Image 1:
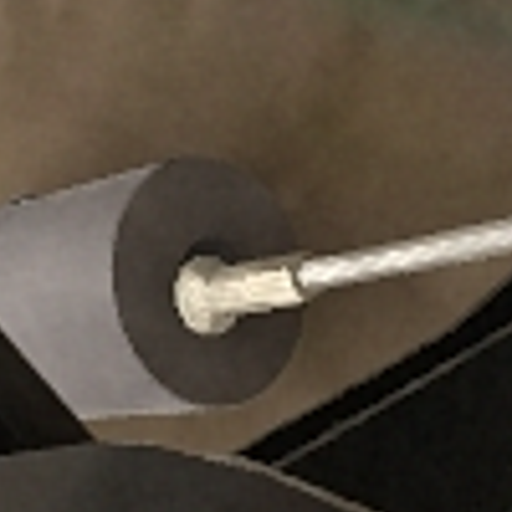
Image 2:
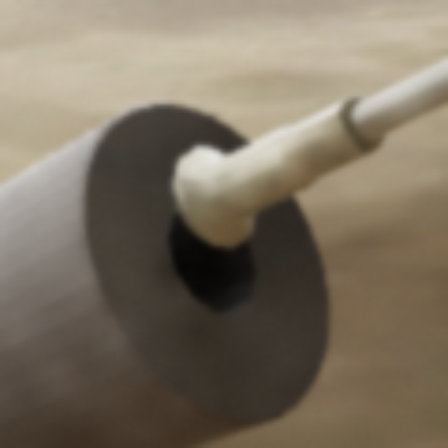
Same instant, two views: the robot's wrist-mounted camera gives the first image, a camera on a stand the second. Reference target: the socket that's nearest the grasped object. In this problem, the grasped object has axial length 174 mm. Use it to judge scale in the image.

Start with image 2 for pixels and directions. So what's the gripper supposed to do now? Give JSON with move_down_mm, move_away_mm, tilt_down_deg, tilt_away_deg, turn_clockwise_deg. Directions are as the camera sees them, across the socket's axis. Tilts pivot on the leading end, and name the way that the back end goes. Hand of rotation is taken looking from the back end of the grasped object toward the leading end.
{"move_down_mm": 4.6, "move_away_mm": 0.5, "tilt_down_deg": 0, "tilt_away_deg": -1, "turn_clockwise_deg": 0}
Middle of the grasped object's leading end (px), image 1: [197, 297]
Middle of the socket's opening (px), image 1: [214, 280]
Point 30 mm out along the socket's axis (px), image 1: [401, 246]
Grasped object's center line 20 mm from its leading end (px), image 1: [318, 273]
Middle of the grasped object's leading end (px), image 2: [199, 205]
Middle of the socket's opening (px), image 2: [212, 257]
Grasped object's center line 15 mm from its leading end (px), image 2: [330, 139]
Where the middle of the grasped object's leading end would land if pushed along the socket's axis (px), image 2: [185, 212]
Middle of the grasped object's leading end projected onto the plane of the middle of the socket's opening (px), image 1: [188, 298]
